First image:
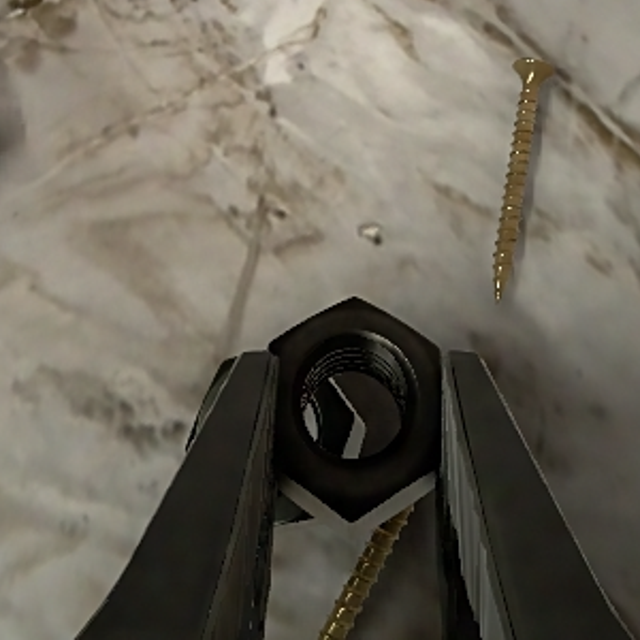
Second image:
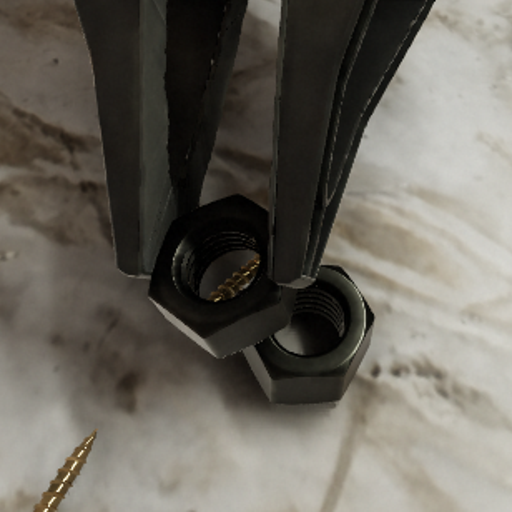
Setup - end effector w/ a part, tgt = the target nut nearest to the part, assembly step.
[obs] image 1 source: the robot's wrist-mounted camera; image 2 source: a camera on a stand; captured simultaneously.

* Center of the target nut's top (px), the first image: (267, 433)
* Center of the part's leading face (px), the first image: (352, 427)
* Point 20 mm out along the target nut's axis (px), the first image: (225, 409)
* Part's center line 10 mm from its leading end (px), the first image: (353, 401)
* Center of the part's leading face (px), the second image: (236, 287)
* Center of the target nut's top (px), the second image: (309, 316)
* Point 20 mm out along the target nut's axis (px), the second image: (313, 255)
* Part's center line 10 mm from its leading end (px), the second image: (223, 263)
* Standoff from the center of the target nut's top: 7 mm
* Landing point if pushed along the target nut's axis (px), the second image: (237, 306)
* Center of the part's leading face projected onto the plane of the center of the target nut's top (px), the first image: (360, 434)
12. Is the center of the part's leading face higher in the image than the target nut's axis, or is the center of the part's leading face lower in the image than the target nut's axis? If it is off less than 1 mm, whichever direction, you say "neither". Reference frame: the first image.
neither
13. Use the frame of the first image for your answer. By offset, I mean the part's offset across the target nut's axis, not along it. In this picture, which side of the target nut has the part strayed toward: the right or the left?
It has strayed toward the right.
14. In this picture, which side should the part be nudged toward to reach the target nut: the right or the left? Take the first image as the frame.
It should be nudged toward the left.
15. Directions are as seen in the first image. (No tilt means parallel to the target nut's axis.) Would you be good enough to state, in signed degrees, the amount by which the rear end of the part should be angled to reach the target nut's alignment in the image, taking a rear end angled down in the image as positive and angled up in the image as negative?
+8°
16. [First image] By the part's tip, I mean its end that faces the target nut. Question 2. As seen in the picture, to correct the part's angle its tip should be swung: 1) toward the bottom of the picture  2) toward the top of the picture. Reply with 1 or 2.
2
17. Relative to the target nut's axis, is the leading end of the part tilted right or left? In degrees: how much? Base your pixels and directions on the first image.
Left, 9°
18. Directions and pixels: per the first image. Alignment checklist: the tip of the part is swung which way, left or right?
left
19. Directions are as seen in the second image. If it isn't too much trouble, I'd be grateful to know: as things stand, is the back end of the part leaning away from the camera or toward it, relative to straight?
Toward
